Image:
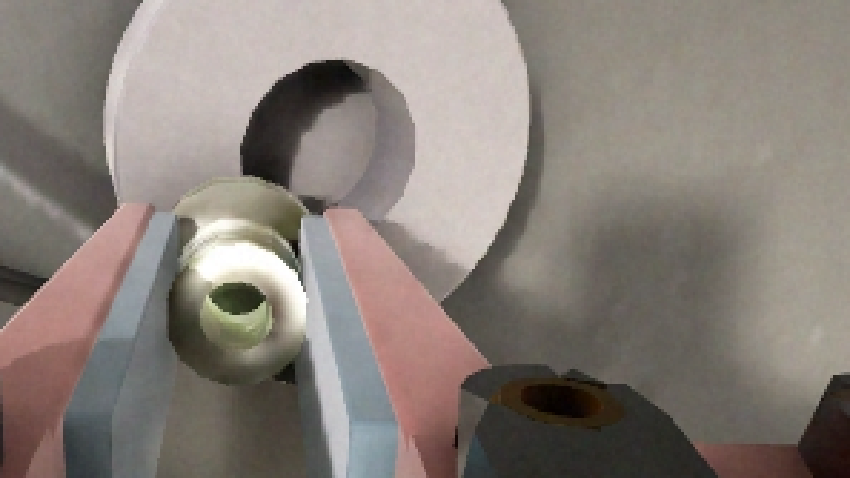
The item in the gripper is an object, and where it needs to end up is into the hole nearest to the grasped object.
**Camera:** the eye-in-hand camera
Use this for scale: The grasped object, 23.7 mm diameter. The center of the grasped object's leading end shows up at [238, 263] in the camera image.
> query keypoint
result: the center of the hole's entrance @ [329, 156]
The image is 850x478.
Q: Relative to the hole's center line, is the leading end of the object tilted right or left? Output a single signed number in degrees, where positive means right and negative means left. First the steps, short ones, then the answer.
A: Leading end at [238, 263]
20 mm back along its center line: [238, 299]
If it were straight, that would be at [270, 313]
The difference has a component of 32.2 px left
At about 8.27 px/mm, that's 32.2 / 8.27 = 3.9 mm
Its rear end leans asin(3.9 / 20) = 11° that way, so its leading end points right
So: +11
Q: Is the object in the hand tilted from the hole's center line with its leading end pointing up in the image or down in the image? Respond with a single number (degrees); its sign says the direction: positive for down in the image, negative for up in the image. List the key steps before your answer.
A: Leading end at [238, 263]
20 mm back along its center line: [238, 299]
If it were straight, that would be at [270, 313]
The difference has a component of 14.6 px up in the image
At about 7.98 px/mm, that's 14.6 / 7.98 = 1.8 mm
Its rear end leans asin(1.8 / 20) = 5° that way, so its leading end points down in the image
So: +5
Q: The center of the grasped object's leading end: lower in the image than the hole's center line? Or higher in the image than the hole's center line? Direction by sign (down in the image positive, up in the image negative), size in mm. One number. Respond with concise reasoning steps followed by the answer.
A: Leading end at [238, 263], hole at [329, 156]
Gap along the axis ≈ 2.8 mm
Pushed straight in, it lands at [234, 257]
Its miss has a component of 98.0 px down in the image
Scale that way ≈ 7.12 px/mm
Offset = 98.0 / 7.12 = 13.8 mm
So: +13.8
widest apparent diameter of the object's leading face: 173 px
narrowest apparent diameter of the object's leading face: 167 px
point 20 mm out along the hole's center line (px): [378, 187]
